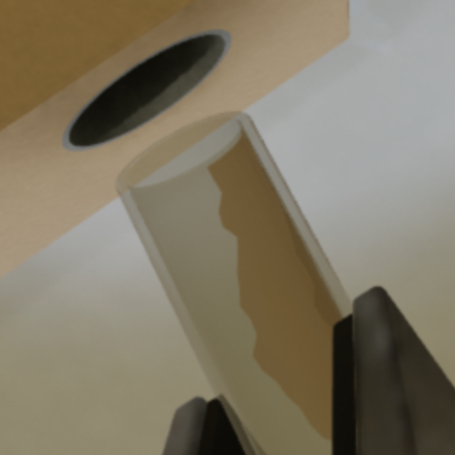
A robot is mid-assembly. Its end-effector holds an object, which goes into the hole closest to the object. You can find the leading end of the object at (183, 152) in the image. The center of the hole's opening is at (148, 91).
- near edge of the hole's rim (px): (133, 68)
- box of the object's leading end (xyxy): [114, 110, 250, 192]
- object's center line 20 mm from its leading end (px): (256, 295)
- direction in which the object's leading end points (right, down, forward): [-0.46, -0.78, 0.42]
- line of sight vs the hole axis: 74 degrees
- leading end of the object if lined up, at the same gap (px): (177, 134)
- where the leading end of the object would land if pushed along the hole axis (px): (156, 111)
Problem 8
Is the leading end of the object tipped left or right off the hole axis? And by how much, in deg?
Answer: 6 degrees right
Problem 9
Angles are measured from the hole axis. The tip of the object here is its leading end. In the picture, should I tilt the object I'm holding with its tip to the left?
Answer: Yes
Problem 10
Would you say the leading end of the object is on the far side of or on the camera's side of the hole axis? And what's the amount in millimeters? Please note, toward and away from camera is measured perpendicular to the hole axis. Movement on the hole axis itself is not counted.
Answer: 10 mm to the far side
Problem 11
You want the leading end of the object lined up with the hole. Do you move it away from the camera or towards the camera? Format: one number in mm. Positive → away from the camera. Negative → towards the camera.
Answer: -10
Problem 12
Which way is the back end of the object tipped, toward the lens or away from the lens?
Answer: Toward the lens
